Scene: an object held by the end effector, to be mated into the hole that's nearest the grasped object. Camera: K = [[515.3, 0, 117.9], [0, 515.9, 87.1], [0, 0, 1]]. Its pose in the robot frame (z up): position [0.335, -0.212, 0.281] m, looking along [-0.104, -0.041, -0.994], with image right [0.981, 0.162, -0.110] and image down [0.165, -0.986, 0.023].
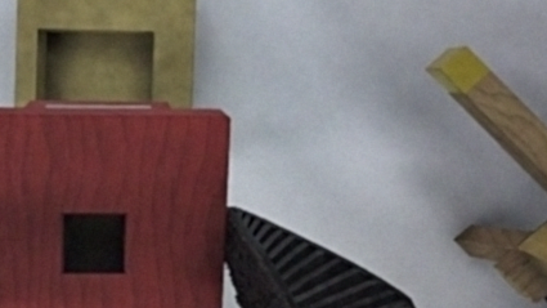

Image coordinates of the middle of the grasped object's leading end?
(98, 168)
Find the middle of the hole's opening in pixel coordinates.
(93, 88)
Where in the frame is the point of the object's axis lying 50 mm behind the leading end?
(95, 218)
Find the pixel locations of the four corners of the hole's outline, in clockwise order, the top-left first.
(37, 28), (154, 31), (150, 150), (34, 144)
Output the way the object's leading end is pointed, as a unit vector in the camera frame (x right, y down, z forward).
[-0.02, -0.14, 0.99]
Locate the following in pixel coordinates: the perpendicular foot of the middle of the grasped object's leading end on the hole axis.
(76, 91)
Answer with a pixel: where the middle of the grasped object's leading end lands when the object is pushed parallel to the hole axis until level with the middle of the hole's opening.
(111, 152)
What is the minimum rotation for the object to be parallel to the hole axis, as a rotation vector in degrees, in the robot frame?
[-6, -9, 0]
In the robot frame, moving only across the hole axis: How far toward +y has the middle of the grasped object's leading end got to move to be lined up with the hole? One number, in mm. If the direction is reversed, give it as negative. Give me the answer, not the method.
+28.4
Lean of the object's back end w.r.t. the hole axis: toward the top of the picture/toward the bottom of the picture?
down
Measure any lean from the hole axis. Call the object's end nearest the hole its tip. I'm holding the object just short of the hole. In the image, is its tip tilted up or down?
Up
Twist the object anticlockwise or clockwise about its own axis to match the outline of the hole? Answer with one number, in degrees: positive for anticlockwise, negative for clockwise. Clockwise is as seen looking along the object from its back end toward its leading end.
-1
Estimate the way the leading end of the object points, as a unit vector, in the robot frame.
[-0.15, 0.10, -0.98]
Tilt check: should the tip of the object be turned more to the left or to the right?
right
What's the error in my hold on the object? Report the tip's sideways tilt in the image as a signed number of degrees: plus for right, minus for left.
-7°
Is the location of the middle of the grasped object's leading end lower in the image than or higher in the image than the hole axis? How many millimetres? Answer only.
lower, 30.2 mm
